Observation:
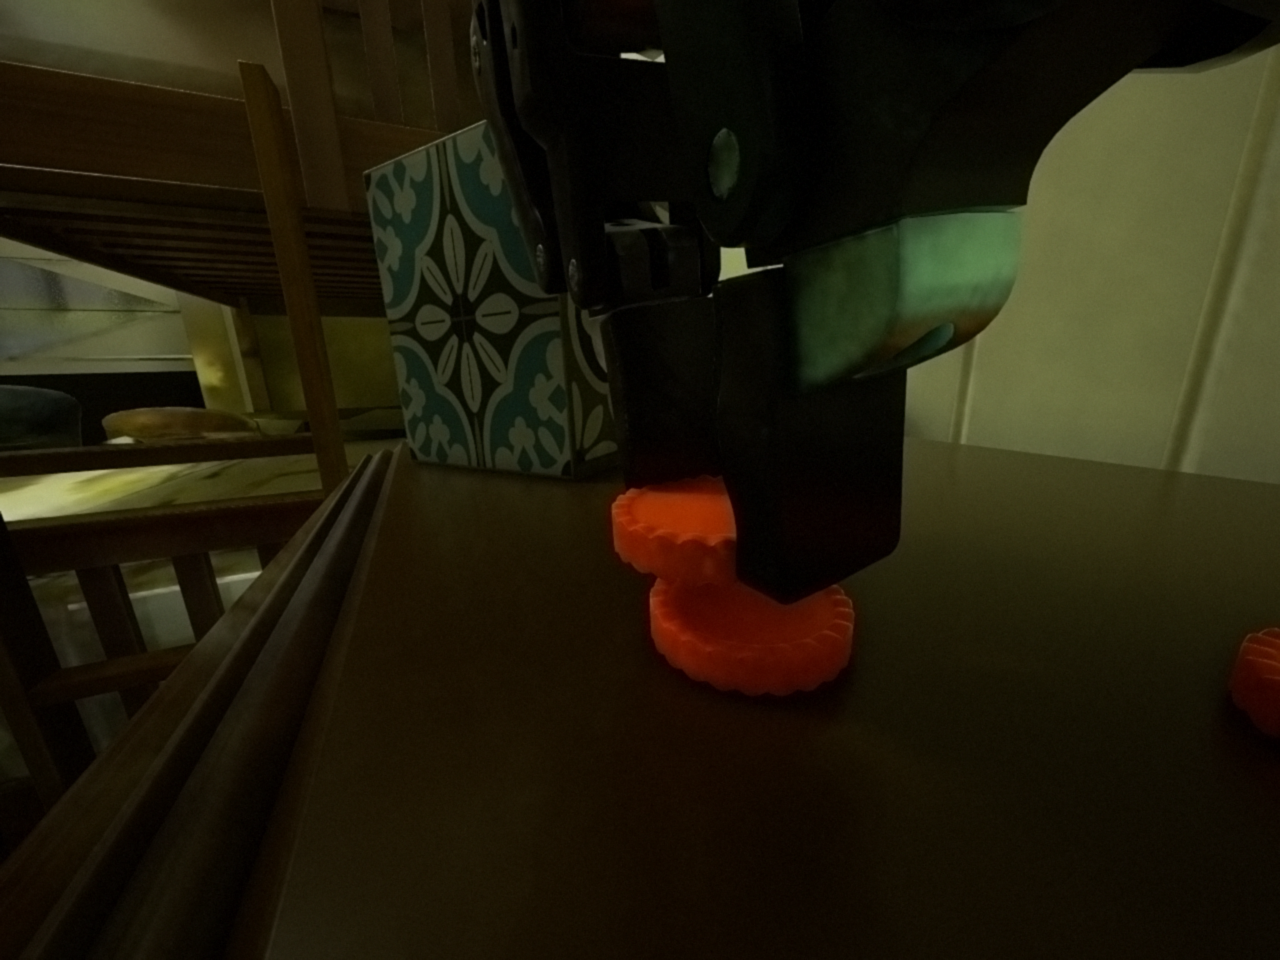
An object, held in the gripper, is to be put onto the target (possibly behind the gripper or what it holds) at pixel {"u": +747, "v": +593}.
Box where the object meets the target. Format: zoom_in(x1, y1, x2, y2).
zoom_in(500, 290, 940, 730)
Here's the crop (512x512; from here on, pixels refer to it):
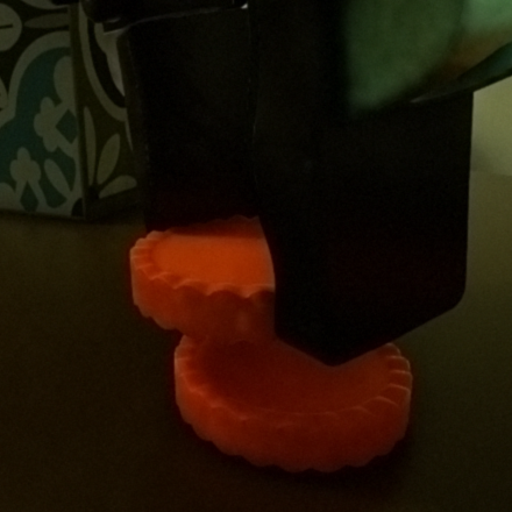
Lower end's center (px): [247, 290]
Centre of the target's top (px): [287, 353]
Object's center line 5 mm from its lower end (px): [247, 256]
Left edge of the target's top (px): [175, 346]
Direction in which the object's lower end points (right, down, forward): [0.05, 0.96, 0.26]
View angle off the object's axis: 67°
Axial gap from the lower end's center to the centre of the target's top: 9.3 mm
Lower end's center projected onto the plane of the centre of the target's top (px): [247, 350]
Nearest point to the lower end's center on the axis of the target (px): [289, 291]
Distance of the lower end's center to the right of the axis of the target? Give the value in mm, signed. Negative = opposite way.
-5.6
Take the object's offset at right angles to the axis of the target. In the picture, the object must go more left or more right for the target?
More right
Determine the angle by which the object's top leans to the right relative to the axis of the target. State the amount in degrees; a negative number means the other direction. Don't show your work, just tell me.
-1
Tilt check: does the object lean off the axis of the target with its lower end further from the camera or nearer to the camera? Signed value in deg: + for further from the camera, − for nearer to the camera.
1
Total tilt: 1°
